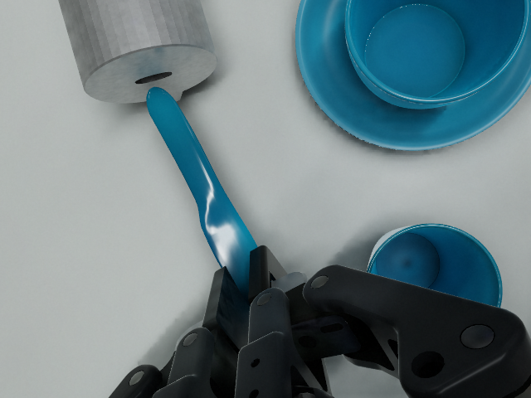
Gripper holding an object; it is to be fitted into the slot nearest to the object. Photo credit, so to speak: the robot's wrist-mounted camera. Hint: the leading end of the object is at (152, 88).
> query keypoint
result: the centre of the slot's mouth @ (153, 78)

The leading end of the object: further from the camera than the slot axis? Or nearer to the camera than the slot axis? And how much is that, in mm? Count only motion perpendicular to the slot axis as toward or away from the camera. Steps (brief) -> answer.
Leading end at (152, 88), slot at (153, 78)
Gap along the axis ≈ 2.3 mm
Pushed straight in, it lands at (150, 83)
Its miss has a component of 4.3 px further from the camera
Scale that way ≈ 0.94 px/mm
Offset = 4.3 / 0.94 = 4.6 mm
Answer: 4.6 mm further
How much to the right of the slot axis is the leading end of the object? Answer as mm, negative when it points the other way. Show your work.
Leading end at (152, 88), slot at (153, 78)
Gap along the axis ≈ 2.3 mm
Pushed straight in, it lands at (150, 83)
Its miss has a component of 4.3 px to the left
Scale that way ≈ 2.58 px/mm
Offset = 4.3 / 2.58 = 1.7 mm
Answer: -1.7
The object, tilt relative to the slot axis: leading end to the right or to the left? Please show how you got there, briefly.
Leading end at (152, 88)
50 mm back along its center line: (211, 198)
If it were straight, that would be at (187, 208)
The difference has a component of 25.7 px to the right
At about 2.55 px/mm, that's 25.7 / 2.55 = 10.1 mm
Its rear end leans asin(10.1 / 50) = 12° that way, so its leading end points to the left
Answer: left
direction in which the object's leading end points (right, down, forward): [-0.47, -0.88, 0.01]
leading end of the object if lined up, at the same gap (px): (155, 83)
